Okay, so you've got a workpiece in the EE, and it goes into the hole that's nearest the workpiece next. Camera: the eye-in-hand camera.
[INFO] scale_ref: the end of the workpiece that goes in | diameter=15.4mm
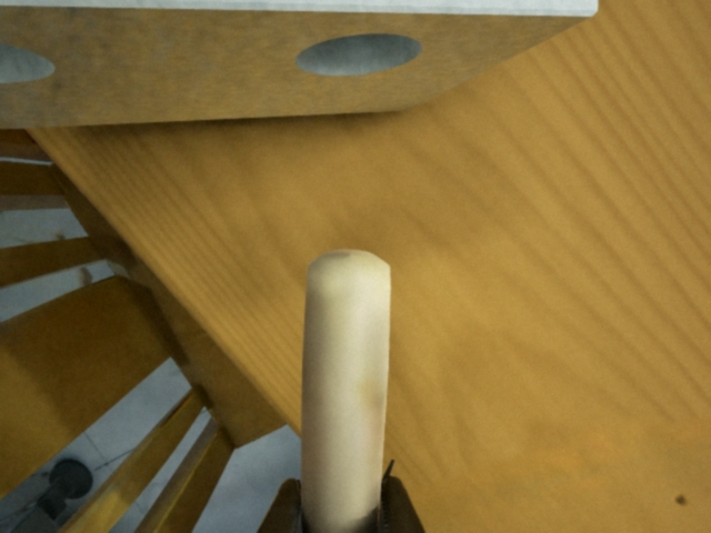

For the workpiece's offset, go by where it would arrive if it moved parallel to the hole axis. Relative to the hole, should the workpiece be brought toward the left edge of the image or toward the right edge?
It should be brought toward the right edge.
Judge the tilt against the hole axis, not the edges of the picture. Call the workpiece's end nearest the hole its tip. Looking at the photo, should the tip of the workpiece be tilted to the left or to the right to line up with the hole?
To the left.
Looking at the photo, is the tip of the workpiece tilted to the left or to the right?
To the right.
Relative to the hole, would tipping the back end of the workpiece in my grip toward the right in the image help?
Yes
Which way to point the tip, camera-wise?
Away from the camera.
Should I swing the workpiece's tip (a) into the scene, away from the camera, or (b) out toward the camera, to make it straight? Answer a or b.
a
